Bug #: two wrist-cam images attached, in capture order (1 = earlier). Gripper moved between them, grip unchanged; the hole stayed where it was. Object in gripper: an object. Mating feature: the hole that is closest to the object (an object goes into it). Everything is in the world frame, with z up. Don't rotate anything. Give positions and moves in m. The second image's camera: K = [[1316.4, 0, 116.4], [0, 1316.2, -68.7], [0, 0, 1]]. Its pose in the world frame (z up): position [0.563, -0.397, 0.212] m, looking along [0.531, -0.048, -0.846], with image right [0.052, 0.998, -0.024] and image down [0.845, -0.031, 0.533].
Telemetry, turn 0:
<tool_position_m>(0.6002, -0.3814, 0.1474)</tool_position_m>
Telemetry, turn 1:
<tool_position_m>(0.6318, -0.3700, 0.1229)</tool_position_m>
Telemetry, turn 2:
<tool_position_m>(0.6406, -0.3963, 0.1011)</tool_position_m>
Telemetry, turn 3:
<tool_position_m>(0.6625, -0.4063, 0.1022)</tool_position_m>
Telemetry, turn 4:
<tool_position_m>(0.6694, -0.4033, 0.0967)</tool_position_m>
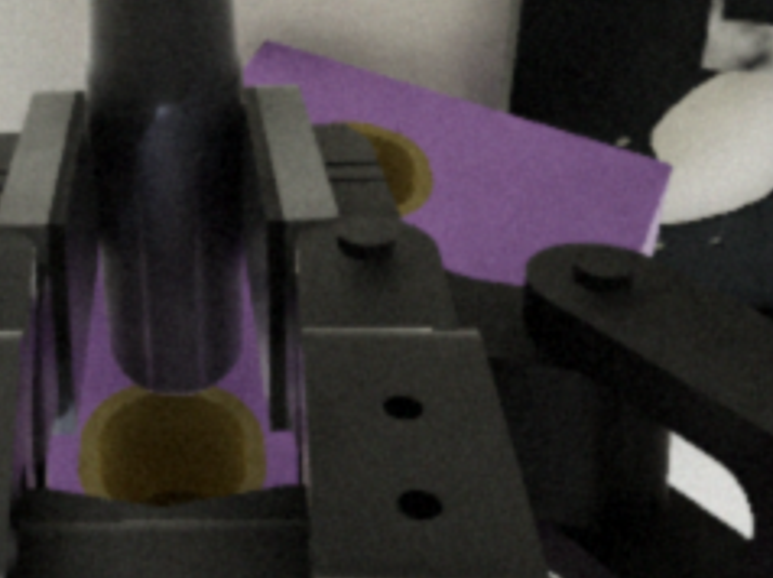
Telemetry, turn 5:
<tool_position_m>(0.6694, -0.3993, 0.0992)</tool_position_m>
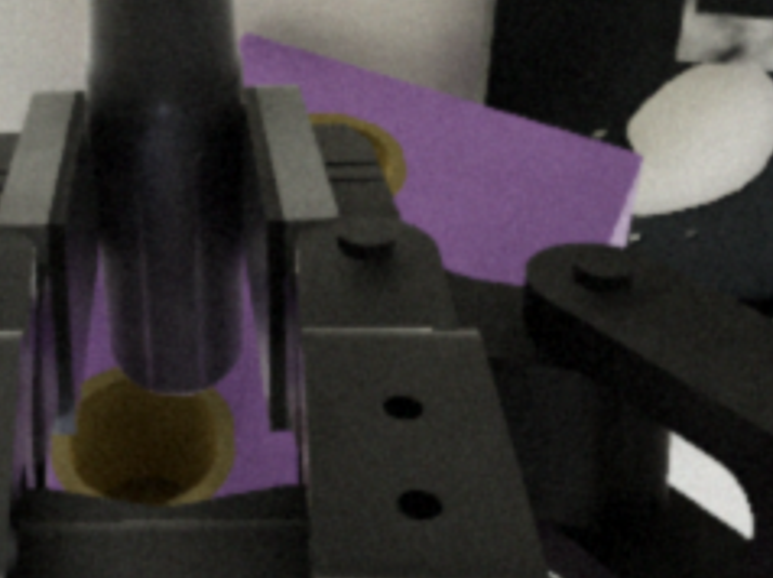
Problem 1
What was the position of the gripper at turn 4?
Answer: (0.6694, -0.4033, 0.0967)

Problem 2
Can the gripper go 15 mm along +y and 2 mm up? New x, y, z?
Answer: (0.6694, -0.3843, 0.1012)
